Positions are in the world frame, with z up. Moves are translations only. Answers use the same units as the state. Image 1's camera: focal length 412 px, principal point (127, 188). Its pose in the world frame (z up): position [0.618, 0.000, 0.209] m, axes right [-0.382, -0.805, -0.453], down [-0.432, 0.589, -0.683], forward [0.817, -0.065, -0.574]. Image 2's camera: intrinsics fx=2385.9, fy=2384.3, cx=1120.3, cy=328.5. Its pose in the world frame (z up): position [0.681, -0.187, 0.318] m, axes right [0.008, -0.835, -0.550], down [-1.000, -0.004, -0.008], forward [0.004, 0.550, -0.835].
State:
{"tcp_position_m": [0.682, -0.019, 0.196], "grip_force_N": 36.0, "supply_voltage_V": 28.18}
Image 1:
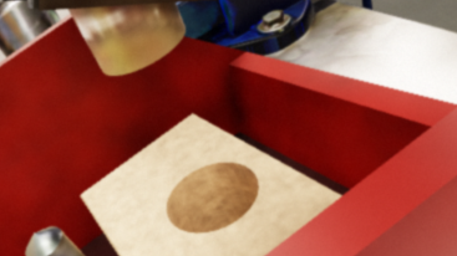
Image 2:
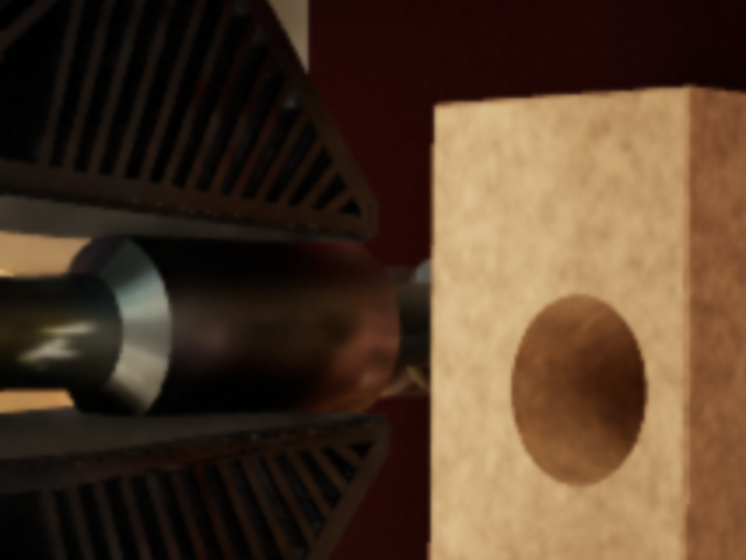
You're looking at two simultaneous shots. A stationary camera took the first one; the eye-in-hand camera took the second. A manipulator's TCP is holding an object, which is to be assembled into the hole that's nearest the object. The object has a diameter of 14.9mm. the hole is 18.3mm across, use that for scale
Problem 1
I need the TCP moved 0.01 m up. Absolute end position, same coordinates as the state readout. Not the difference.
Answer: [0.682, -0.019, 0.206]
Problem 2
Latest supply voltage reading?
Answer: 28.18 V
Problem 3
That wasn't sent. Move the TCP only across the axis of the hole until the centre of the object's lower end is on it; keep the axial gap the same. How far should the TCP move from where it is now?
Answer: [-0.006, 0.003, 0.000]
